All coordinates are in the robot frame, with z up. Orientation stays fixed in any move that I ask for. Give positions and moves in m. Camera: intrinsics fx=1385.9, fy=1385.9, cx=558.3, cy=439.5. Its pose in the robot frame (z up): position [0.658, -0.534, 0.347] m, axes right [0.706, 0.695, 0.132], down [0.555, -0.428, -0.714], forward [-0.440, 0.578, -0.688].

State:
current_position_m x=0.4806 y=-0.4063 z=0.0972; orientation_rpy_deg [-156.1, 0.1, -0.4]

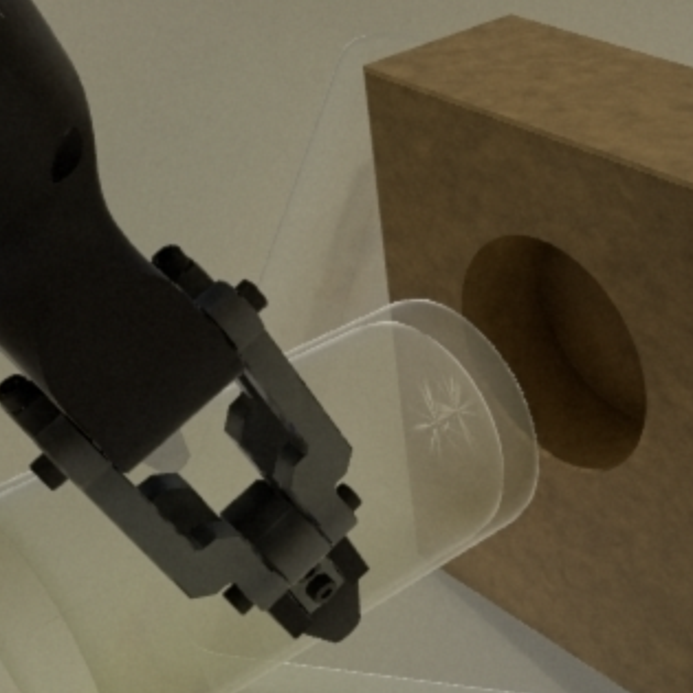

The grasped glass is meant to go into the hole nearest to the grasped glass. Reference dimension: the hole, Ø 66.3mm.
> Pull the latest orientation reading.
[-156.1, 0.1, -0.4]
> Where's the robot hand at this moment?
x=0.4806 y=-0.4063 z=0.0972
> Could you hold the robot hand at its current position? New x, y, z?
x=0.4806 y=-0.4063 z=0.0972
